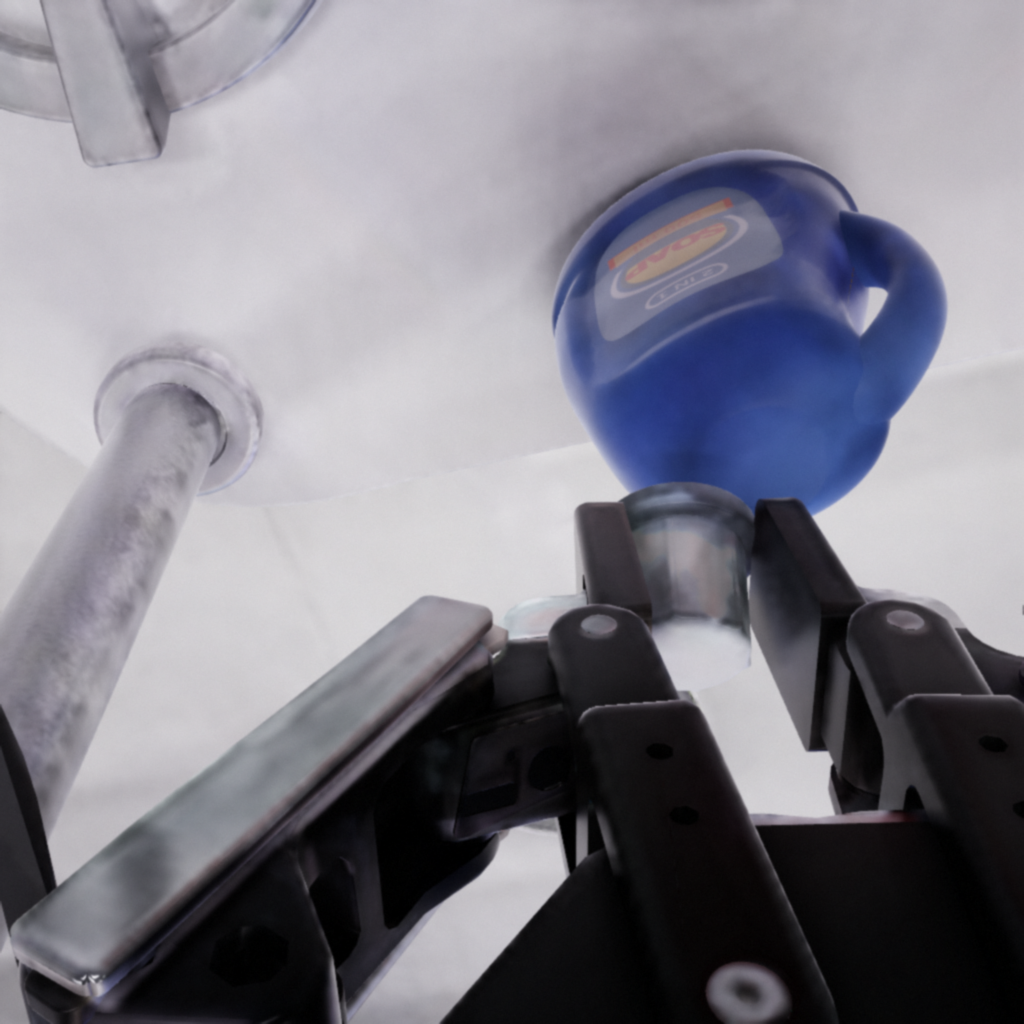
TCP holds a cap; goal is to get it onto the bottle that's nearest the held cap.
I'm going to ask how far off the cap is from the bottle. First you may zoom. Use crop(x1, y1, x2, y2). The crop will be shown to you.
crop(350, 240, 980, 870)
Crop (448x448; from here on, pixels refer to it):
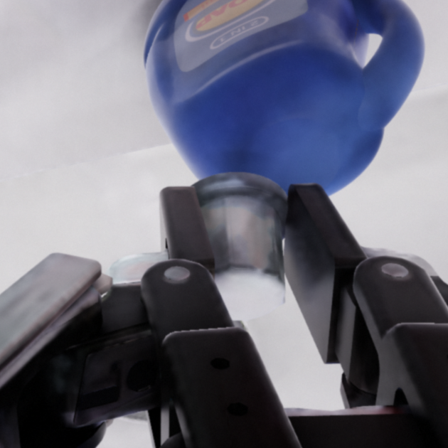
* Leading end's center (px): [232, 210]
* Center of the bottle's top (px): [295, 161]
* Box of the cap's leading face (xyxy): [174, 170, 290, 245]
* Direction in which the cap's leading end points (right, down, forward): [0.04, -0.74, 0.67]
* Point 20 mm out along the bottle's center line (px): [312, 207]
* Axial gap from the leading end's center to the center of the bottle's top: 1.29 cm
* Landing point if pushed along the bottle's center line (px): [225, 180]
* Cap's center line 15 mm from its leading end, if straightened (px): [240, 249]
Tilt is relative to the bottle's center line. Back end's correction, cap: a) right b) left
a
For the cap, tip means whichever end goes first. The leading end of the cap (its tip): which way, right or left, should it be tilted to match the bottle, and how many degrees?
Left, 7°
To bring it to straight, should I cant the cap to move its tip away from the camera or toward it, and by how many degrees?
Tip away from the camera, 14°
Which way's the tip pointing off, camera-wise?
Toward the camera.
